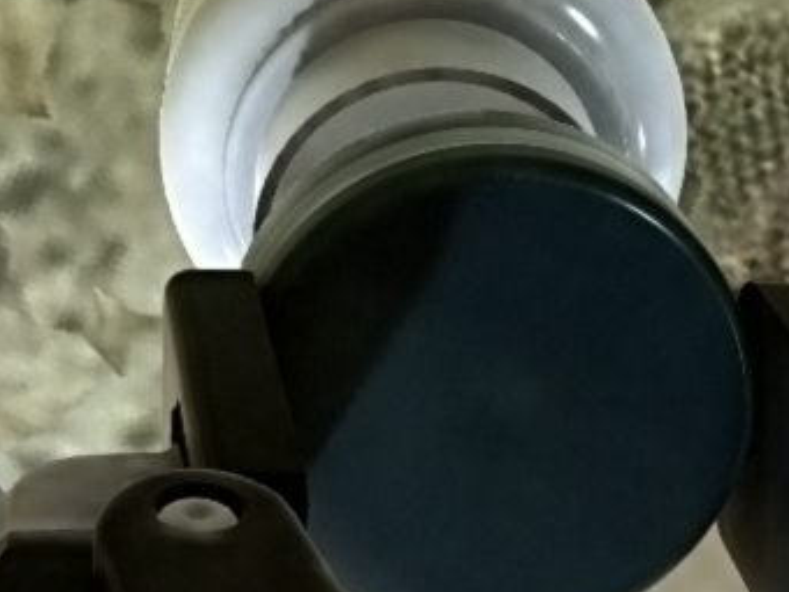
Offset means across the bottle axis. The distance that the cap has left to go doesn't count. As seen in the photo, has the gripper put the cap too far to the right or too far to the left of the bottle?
It has put it too far to the right.
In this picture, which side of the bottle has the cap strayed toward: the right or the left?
It has strayed toward the right.
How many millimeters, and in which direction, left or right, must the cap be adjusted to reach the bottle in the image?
1.1 mm, left
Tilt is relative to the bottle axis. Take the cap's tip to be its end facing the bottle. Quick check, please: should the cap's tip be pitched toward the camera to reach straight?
Yes
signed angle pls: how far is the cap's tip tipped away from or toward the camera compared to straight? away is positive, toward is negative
+2°
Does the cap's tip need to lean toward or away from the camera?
It needs to lean toward the camera.
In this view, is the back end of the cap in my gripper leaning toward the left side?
No
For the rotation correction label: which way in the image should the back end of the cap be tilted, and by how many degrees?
Left, 4°
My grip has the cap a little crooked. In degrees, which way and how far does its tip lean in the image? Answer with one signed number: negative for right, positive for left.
4°
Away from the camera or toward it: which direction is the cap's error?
Away from the camera.
